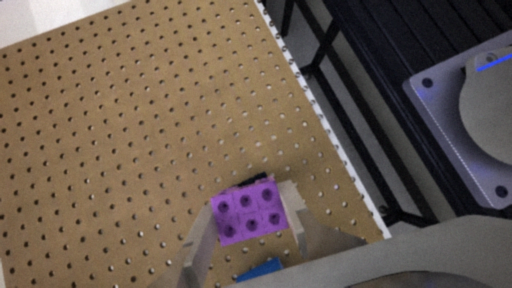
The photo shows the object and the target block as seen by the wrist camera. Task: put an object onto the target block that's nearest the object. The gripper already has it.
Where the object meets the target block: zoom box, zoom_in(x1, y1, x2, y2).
zoom_in(200, 140, 300, 240)
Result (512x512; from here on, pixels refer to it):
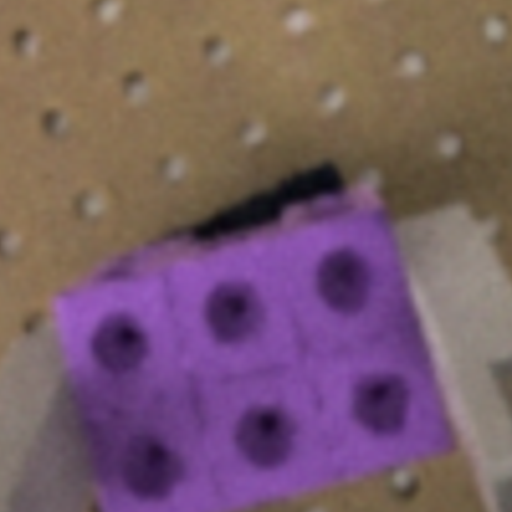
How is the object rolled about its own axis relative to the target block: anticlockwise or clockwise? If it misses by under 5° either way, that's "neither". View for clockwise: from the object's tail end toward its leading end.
Clockwise
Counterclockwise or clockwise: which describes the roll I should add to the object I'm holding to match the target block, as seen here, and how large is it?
Counterclockwise, 10°.
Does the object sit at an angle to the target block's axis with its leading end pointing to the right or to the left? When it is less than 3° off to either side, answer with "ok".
ok
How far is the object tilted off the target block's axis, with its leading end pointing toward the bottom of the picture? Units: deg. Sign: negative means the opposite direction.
-3
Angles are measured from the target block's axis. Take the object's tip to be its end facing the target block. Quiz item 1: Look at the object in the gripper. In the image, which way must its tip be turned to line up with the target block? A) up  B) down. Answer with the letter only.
B
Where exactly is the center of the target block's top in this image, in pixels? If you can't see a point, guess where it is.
(261, 289)
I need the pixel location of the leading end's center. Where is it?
(264, 314)
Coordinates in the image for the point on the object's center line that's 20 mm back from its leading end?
(258, 340)
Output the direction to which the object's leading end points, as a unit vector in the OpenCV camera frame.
[0.04, 0.10, 0.99]
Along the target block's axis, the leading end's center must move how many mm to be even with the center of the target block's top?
Can't tell exactly when looking along the axis: probably 3 to 24 mm. A side view would settle it.
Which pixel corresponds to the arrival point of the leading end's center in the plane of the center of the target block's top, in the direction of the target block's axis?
(267, 302)
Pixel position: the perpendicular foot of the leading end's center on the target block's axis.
(258, 300)
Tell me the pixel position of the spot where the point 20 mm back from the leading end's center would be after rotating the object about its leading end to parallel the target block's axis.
(260, 335)
